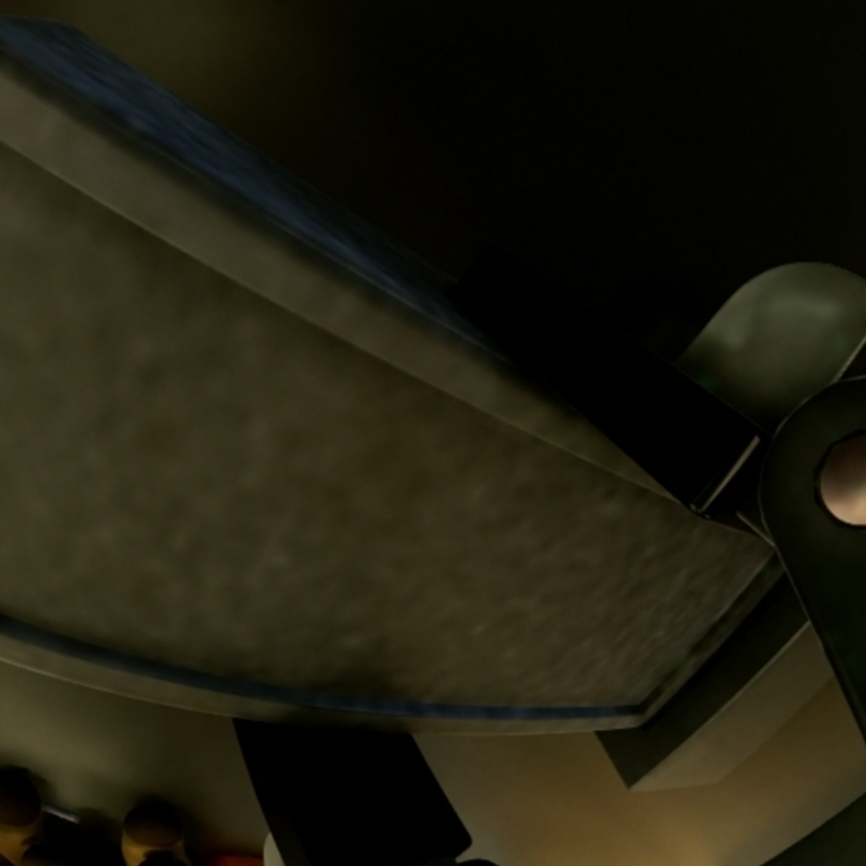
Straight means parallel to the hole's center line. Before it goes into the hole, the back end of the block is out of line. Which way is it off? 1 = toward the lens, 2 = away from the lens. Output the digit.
1

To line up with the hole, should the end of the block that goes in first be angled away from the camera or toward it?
toward

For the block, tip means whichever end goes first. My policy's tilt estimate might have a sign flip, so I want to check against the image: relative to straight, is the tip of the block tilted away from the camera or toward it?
The tip is tilted away from the camera.

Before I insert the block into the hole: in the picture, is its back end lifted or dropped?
Dropped

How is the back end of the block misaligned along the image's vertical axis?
Tilted down

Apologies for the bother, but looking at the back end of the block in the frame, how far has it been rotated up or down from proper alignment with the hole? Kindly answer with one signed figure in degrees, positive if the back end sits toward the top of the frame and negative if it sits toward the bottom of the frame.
-3°
